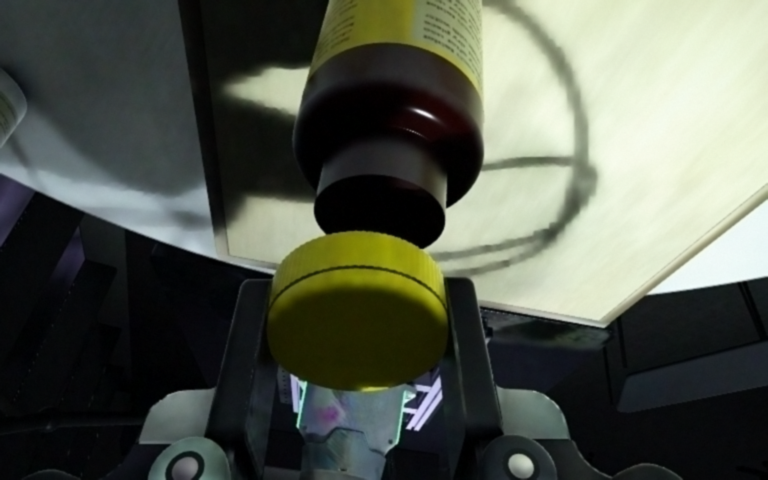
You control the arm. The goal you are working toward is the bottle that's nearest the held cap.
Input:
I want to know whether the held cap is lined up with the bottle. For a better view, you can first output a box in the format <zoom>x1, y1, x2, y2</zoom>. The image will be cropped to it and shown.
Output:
<zoom>230, 100, 520, 390</zoom>
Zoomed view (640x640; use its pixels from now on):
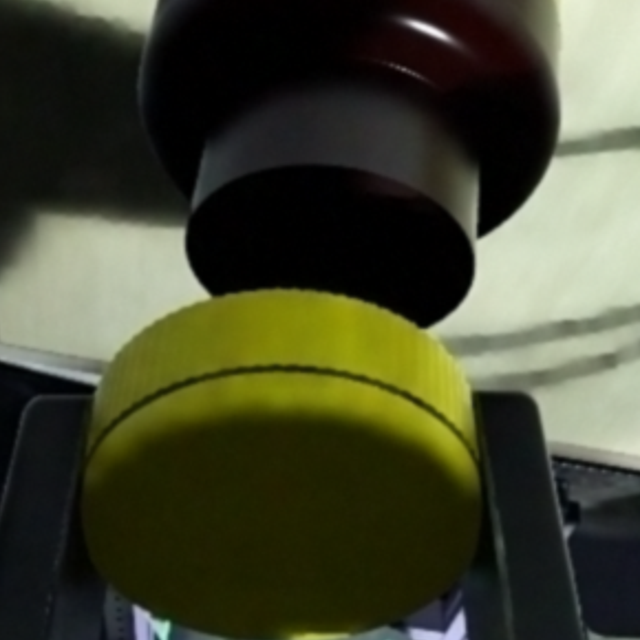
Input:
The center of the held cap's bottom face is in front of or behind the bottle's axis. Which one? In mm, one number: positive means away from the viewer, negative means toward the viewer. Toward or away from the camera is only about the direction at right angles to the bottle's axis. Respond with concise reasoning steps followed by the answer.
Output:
Leading end at [284, 427], bottle at [329, 263]
Gap along the axis ≈ 17.7 mm
Pushed straight on, it lands at [304, 292]
Its miss has a component of 32.1 px away from the viewer
Scale that way ≈ 5.28 px/mm
Offset = 32.1 / 5.28 = 6.1 mm
=> +6.1
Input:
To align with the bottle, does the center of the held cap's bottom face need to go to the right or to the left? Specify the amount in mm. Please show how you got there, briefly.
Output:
Leading end at [284, 427], bottle at [329, 263]
Gap along the axis ≈ 17.7 mm
Pushed straight on, it lands at [304, 292]
Its miss has a component of 21.0 px to the left
Scale that way ≈ 8.91 px/mm
Offset = 21.0 / 8.91 = 2.4 mm
=> Right, 2.4 mm
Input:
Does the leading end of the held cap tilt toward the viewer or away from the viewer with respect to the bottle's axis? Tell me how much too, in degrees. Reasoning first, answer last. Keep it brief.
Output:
If it were straight, the held cap would be seen about 61° from end-on
It's seen about 49° from end-on
Its tail end leans 61 - 49 = 12° toward the viewer, so its leading end points away from the viewer
=> Away, 12°
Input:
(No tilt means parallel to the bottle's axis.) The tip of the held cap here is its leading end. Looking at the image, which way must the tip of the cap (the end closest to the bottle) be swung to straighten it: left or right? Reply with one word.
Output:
right
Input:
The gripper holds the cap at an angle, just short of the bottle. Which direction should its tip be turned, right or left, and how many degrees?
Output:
Right, 5 degrees
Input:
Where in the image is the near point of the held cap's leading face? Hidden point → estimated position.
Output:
[297, 287]
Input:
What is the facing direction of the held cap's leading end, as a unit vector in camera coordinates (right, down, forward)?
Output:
[-0.02, -0.69, 0.73]
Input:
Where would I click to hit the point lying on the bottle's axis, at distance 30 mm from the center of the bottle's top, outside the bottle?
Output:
[297, 512]
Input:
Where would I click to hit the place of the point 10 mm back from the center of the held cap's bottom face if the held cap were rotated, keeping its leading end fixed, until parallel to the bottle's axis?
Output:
[272, 514]
